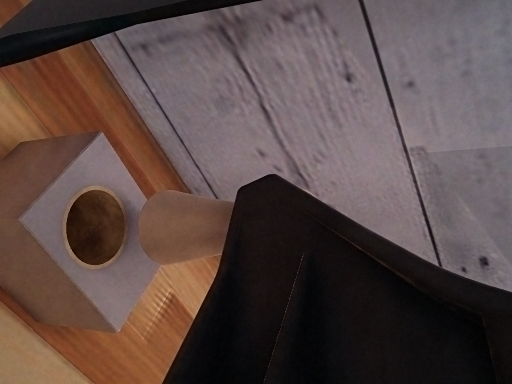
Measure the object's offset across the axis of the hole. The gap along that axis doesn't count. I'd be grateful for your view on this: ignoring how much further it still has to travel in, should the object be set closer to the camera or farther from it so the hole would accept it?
closer
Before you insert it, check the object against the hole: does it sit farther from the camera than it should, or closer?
Farther
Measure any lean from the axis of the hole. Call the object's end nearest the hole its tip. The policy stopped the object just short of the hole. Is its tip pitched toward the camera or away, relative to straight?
Its tip is pitched away from the camera.
